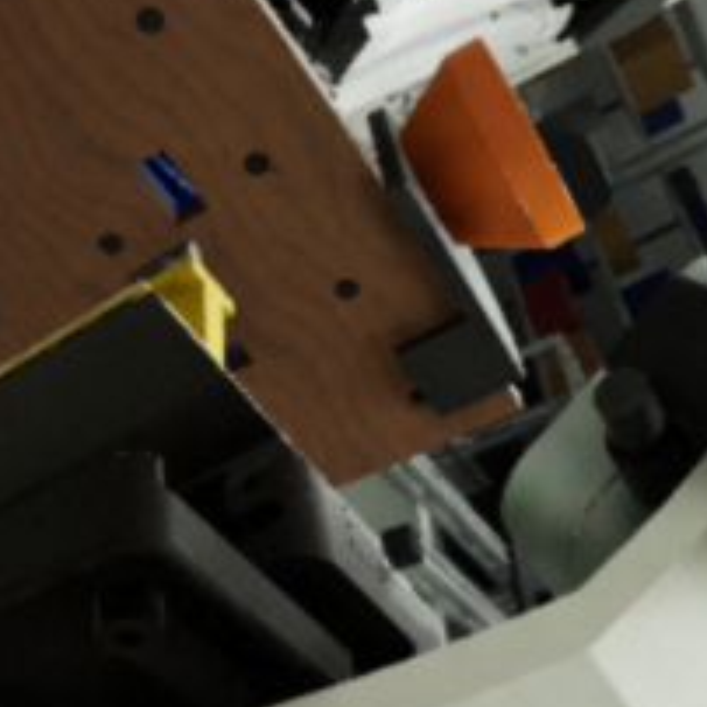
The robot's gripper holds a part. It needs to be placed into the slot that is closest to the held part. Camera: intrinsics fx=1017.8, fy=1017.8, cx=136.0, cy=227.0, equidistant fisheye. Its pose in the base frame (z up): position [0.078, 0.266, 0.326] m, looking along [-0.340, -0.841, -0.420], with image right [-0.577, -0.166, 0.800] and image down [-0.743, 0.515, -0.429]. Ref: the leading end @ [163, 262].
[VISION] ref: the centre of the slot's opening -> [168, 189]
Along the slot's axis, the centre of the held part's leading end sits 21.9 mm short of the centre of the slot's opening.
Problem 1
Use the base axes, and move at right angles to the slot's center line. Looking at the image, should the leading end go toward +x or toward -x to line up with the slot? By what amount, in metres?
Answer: 0.0042 m +x
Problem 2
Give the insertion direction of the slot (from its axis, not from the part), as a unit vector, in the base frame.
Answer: [0.06, -1.00, -0.02]
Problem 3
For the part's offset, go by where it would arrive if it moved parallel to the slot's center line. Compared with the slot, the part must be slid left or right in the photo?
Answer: Left
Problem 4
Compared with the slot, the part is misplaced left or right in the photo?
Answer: Right
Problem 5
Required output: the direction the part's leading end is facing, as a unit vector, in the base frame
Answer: [0.11, -0.99, -0.08]
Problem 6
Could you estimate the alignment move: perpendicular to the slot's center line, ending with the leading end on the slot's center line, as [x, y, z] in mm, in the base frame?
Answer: [4.2, 0.2, 2.0]
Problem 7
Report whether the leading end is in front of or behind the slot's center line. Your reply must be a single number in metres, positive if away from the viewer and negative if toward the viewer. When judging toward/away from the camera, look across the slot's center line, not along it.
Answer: 0.0044
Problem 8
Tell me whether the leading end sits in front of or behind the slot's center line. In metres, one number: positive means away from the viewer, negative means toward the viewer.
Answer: 0.0044
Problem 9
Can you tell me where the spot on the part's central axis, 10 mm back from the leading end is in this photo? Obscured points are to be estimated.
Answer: [162, 291]
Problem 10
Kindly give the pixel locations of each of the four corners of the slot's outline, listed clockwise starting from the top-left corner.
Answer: [129, 168], [162, 150], [207, 208], [175, 226]
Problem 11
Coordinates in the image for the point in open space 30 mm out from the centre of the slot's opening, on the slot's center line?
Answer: [156, 267]
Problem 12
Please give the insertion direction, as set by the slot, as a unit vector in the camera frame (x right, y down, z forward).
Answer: [0.11, -0.55, 0.83]
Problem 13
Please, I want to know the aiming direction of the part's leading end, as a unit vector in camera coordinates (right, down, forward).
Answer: [0.04, -0.55, 0.83]
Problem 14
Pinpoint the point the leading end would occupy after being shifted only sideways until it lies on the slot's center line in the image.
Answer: [159, 244]
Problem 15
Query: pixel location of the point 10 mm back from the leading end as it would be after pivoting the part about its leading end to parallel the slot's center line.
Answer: [159, 291]
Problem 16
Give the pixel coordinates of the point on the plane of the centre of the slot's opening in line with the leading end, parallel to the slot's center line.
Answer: [172, 206]
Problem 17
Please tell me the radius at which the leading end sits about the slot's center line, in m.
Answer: 0.0046
